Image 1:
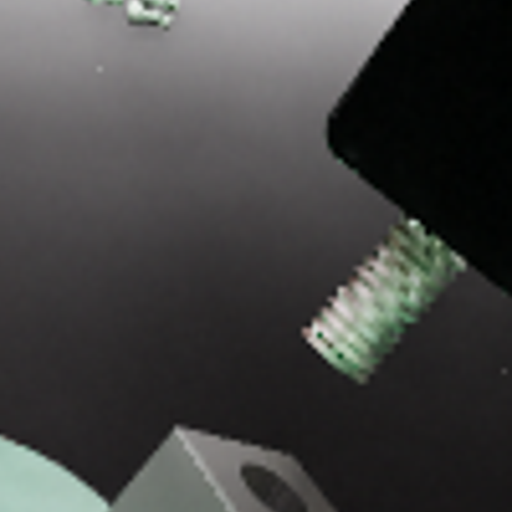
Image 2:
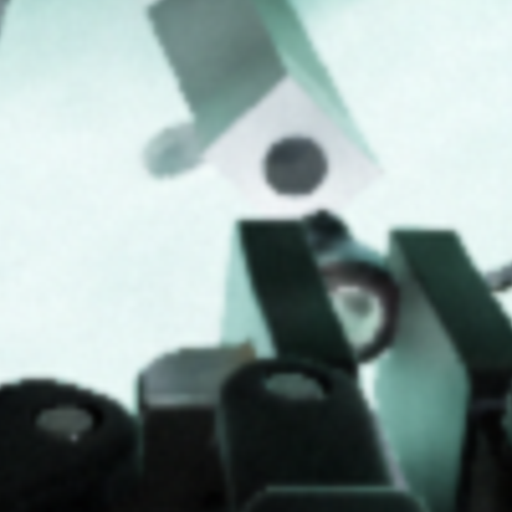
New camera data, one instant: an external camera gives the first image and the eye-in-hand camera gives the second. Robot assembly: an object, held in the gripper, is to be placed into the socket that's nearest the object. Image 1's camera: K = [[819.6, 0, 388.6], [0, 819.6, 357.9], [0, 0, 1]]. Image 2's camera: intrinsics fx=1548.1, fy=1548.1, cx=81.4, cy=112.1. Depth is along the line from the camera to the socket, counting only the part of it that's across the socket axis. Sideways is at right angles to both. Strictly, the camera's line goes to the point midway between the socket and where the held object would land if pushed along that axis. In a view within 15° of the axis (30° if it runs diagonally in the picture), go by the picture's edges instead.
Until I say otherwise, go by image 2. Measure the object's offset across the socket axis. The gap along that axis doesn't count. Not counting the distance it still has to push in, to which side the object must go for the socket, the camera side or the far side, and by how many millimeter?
To the camera side, 4.7 mm.
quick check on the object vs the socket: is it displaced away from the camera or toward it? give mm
away from the camera, 4.7 mm
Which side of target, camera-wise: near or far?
Far.
